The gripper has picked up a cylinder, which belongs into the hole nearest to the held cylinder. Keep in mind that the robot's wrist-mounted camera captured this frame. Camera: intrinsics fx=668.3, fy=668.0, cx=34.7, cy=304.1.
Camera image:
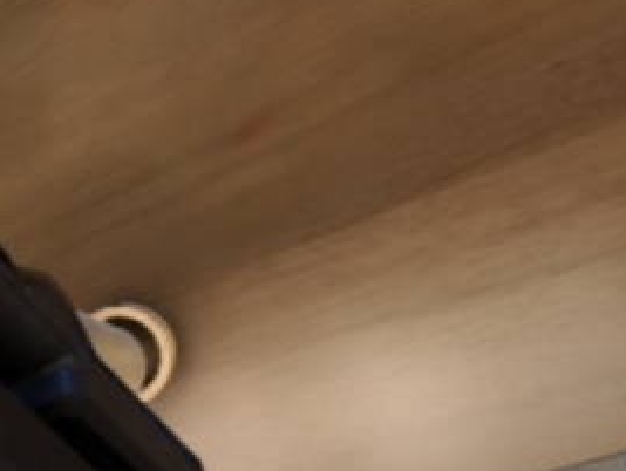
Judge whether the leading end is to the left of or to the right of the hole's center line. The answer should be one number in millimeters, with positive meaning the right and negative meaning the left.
0.1
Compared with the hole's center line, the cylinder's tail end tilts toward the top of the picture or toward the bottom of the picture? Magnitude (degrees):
Can't tell exactly from this view: somewhere between 21° up and 8° down. A closer look or another angle would help.
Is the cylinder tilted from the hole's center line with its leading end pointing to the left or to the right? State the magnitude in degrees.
Unclear from this view: somewhere between 0° and 29° right. A closer look or another angle would help.
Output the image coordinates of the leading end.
(108, 367)
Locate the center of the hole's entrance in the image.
(119, 357)
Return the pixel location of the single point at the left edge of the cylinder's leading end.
(71, 365)
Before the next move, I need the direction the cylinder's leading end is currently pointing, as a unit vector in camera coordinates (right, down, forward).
[0.44, 0.17, 0.88]
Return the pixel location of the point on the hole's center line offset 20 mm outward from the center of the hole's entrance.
(109, 366)
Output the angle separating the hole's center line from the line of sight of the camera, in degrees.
15
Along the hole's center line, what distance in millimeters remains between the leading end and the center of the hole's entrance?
Can't tell exactly from this far: about 3 to 31 mm. A closer look would settle it.
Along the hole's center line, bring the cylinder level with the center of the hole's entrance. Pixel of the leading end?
(120, 357)
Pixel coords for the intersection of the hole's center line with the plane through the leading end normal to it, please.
(108, 366)
